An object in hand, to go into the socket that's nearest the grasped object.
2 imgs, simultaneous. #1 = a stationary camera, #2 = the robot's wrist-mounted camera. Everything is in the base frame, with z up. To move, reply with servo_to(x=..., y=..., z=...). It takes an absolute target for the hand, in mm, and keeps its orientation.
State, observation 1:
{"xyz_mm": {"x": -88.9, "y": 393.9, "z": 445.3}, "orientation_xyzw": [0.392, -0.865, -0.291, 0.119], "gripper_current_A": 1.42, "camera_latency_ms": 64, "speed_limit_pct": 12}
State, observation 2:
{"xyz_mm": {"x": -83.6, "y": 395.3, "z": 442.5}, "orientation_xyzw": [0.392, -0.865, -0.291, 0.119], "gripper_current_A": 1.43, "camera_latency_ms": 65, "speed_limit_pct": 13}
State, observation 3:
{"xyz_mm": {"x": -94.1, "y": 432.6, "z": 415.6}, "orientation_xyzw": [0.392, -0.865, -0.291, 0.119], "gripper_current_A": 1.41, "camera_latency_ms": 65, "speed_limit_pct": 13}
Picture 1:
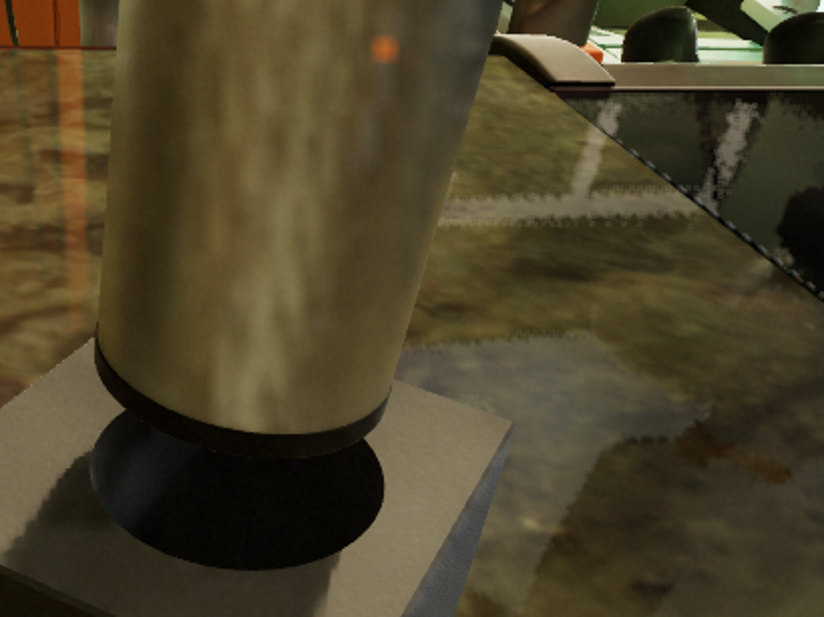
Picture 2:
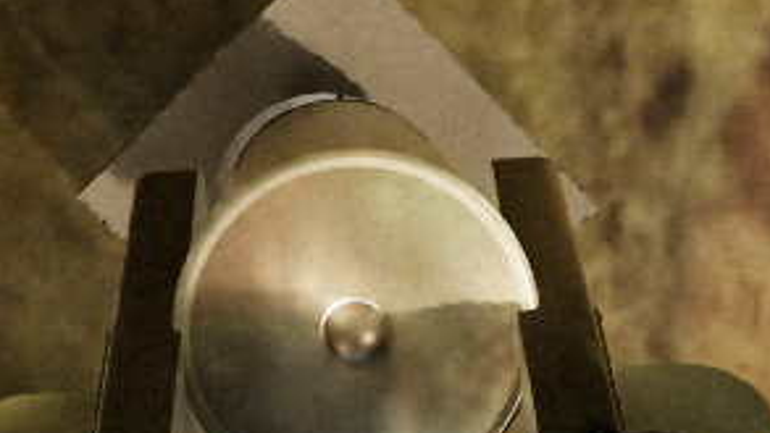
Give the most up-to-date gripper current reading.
1.41 A
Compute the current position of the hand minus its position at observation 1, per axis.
{"x": -5.2, "y": 38.7, "z": -29.7}
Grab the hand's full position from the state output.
{"x": -94.1, "y": 432.6, "z": 415.6}
